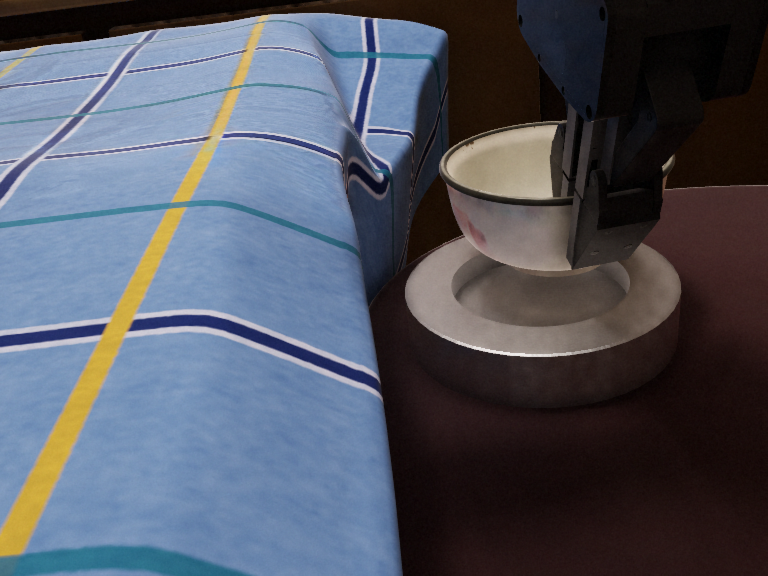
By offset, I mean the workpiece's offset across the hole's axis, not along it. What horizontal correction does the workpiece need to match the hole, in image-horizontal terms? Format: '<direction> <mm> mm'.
left 7.9 mm
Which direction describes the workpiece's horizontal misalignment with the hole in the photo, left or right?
Right
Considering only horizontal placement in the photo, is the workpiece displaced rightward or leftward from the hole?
It's displaced rightward.
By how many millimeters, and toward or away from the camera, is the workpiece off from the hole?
25.7 mm away from the camera.
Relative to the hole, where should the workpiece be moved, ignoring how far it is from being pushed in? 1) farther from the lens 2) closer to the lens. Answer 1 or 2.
2
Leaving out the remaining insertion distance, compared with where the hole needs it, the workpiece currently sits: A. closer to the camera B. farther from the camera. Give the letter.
B
